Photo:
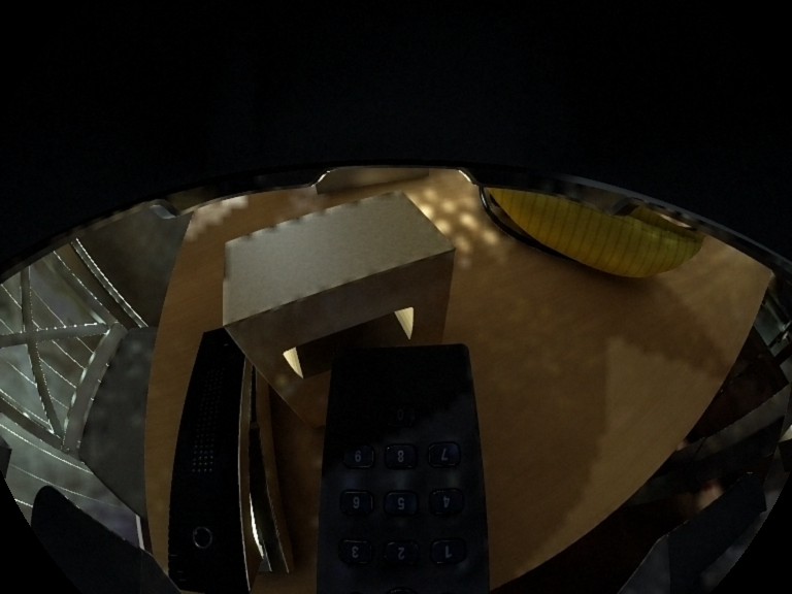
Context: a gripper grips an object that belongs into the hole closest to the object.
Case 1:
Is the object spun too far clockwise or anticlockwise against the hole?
anticlockwise

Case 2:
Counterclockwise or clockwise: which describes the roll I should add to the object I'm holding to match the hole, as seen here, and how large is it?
Clockwise, 2°.

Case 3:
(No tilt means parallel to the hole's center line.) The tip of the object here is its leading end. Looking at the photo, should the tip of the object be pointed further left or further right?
It should be pointed further left.

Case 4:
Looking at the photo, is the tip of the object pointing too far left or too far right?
It's pointing too far right.

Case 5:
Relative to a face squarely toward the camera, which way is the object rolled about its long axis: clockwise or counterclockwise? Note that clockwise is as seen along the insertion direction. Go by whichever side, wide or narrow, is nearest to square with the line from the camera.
Counterclockwise

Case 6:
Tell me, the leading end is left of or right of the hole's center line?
Right

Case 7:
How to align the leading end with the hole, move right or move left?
Left
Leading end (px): (401,357)
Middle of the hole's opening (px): (353,345)
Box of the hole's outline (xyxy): [281, 304, 413, 380]
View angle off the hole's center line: 56°
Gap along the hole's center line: 12.6 mm
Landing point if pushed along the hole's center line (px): (387,330)
